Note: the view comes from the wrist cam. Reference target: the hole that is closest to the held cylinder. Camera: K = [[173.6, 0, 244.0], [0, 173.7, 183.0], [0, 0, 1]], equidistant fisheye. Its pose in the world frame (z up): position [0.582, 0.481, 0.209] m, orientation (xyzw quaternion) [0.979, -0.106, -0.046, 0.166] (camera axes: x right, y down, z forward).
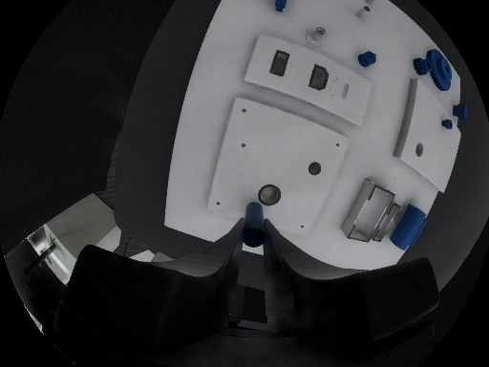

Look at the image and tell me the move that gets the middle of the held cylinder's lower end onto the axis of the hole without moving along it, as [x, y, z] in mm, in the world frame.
[16.7, 8.9, 0.0]
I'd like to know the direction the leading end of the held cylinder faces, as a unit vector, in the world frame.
[-0.02, -0.09, -1.00]
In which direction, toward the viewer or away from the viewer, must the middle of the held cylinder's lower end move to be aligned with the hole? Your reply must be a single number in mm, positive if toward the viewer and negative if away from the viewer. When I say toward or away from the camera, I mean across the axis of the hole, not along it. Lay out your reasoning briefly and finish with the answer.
Leading end at [254, 209], hole at [269, 195]
Gap along the axis ≈ 5.8 mm
Pushed straight in, it lands at [254, 206]
Its miss has a component of 10.1 px away from the viewer
Scale that way ≈ 0.95 px/mm
Offset = 10.1 / 0.95 = 10.6 mm
Answer: 10.6
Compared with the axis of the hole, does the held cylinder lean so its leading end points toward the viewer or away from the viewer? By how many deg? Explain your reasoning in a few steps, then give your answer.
Leading end at [254, 209]
30 mm back along its center line: [253, 224]
If it were straight, that would be at [253, 227]
The difference has a component of 3.0 px toward the viewer
At about 1.06 px/mm, that's 3.0 / 1.06 = 2.8 mm
Its tail end leans asin(2.8 / 30) = 5° that way, so its leading end points away from the viewer
Answer: 5° away
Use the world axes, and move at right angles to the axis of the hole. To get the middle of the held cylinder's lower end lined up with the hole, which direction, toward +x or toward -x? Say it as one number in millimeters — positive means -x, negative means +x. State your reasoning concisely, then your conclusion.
Move to the right ≈ 15.6 mm, along [0.99, -0.11, 0.00]
Move away from the viewer ≈ -10.7 mm, along [-0.11, -0.99, 0.00]
x: 15.6 × 0.99 + -10.7 × -0.11 = 16.6 mm
Answer: -16.6
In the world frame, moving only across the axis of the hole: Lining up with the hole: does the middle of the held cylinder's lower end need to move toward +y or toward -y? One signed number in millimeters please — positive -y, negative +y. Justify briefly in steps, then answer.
Move to the right ≈ 15.6 mm, along [0.99, -0.11, 0.00]
Move away from the viewer ≈ -10.7 mm, along [-0.11, -0.99, 0.00]
y: 15.6 × -0.11 + -10.7 × -0.99 = 8.9 mm
Answer: -8.9
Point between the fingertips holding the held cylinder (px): [253, 221]
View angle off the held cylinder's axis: 23°
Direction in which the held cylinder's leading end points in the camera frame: [0.06, -0.24, 0.97]
